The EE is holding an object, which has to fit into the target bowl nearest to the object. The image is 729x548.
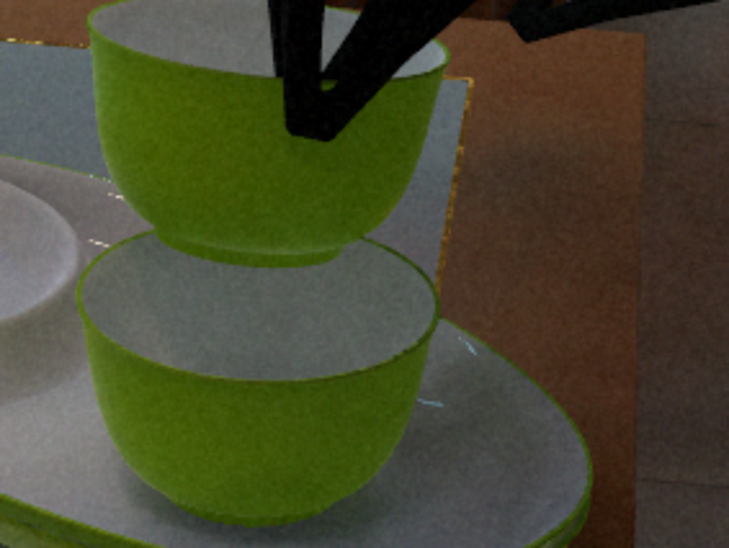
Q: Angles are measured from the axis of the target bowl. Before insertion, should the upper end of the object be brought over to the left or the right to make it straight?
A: left
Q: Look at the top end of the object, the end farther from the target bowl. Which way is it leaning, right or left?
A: Right
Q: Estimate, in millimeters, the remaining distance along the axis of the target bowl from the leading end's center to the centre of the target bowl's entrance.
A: 5 mm
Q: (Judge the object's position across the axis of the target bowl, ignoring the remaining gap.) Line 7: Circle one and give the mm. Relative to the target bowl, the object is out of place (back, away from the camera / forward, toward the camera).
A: Back, away from the camera, 29 mm
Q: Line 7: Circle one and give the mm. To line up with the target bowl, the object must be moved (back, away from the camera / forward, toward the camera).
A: Forward, toward the camera, 29 mm
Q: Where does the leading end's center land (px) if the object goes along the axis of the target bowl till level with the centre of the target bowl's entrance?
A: (248, 254)
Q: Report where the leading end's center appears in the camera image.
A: (248, 239)
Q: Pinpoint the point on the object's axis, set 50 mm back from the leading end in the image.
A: (264, 85)
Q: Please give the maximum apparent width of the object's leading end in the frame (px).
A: 190 px
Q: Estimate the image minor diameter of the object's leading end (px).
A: 53 px
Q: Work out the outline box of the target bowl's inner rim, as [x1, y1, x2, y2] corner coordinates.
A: [81, 221, 434, 379]
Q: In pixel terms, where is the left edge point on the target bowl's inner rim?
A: (81, 288)
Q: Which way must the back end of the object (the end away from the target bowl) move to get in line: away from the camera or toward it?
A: Toward it
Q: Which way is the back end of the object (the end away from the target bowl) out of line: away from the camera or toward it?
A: Away from the camera
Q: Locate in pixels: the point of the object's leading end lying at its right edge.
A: (343, 248)
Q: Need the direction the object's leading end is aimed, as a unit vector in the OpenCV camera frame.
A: [-0.10, 0.92, 0.37]
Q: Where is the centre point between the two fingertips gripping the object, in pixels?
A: (304, 132)
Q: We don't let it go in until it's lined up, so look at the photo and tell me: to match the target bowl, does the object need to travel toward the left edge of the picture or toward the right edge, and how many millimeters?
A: Toward the right edge, 4 mm
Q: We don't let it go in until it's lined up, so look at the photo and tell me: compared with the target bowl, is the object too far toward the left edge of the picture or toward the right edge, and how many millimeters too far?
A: Toward the left edge, 4 mm
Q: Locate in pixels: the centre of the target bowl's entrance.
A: (258, 295)
